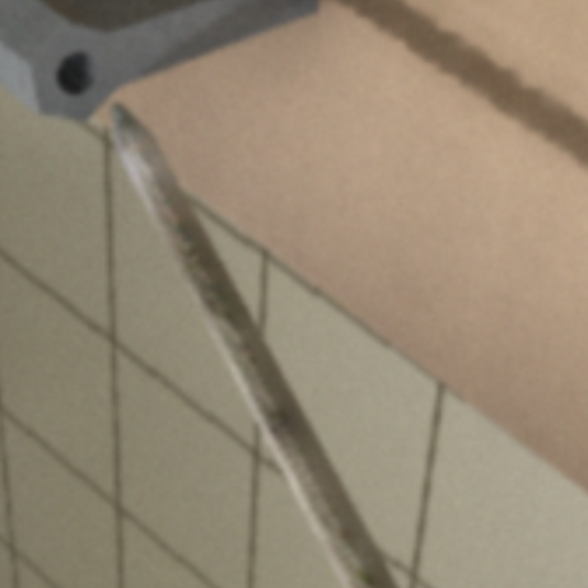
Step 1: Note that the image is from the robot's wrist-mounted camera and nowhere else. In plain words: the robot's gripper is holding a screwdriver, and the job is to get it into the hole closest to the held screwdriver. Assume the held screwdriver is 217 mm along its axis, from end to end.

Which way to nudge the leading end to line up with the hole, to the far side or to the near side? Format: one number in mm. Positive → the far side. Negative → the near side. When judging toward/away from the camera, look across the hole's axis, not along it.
-5.9
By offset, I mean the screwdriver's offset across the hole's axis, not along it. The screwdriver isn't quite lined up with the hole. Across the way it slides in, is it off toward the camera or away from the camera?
away
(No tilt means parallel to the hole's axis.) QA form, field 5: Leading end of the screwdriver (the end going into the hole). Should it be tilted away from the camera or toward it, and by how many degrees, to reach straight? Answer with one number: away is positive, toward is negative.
-10°
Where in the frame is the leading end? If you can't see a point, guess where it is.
[116, 108]
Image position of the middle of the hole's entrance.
[77, 73]
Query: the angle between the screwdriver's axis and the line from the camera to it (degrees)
38
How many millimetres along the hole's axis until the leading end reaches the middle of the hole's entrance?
3.0 mm
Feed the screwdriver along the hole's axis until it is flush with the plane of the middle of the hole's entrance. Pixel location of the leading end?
[103, 98]
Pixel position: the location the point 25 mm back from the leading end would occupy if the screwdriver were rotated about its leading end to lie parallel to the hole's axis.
[234, 199]
